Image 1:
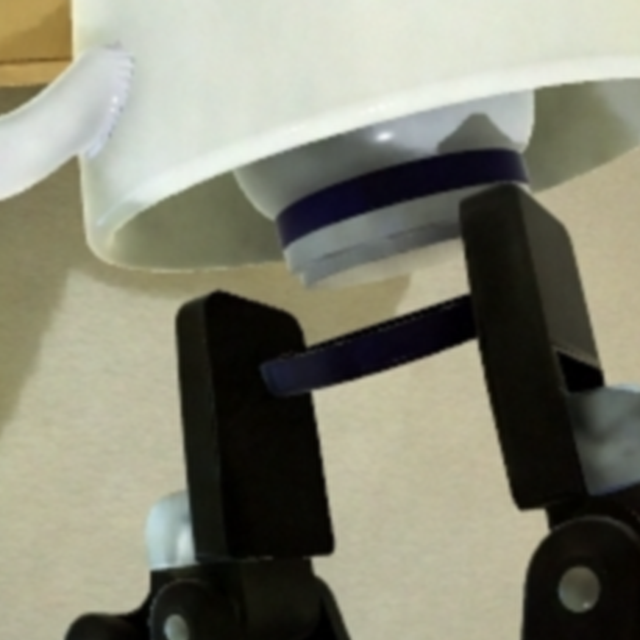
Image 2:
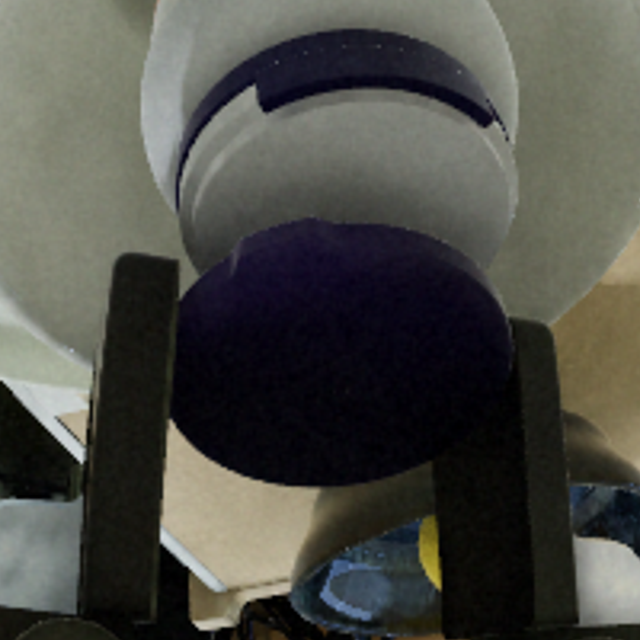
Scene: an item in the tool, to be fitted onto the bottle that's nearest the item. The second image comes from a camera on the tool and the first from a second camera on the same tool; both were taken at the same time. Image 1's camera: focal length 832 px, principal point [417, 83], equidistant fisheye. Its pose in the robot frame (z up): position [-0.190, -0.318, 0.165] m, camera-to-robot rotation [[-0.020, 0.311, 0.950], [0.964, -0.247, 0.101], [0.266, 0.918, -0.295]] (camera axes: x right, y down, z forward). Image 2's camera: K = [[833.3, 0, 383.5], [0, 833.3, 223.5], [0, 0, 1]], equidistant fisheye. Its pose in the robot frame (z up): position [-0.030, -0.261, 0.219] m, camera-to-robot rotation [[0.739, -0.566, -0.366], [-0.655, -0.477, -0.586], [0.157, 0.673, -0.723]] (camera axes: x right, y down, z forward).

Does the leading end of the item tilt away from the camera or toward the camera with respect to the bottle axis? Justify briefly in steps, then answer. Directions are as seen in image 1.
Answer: If it were straight, the item would be seen about 88° from end-on
It's seen about 92° from end-on
Its rear end leans 92 - 88 = 4° away from the camera, so its leading end points toward the camera
Final answer: toward

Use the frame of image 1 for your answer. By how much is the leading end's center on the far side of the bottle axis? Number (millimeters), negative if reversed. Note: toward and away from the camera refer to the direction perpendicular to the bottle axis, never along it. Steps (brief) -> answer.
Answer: Image 1: leading end at [398, 319], bottle at [418, 261]
Image 2: leading end at [334, 355], bottle at [355, 235]
Let g be the gap along the axis, d the offset away from image 1's camera, and s the offset to the right in image 1
s ≈ -5.0 mm
In image 1 it looks 7.0 mm out along the axis: 1.0 g + 0.09 d = 7.0
In image 2 it looks -4.8 mm across the axis (right is positive): 0.8 d - 0.6 s = -4.8
Solving: g = 7.9 mm, d = -9.8 mm
Final answer: -9.8
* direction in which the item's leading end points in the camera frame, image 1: [-0.32, -0.92, 0.23]
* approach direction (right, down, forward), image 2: [-0.16, -0.67, 0.72]
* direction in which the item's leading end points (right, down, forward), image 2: [-0.16, -0.61, 0.78]
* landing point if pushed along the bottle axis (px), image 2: [326, 302]
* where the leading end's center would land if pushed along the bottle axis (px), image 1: [383, 264]
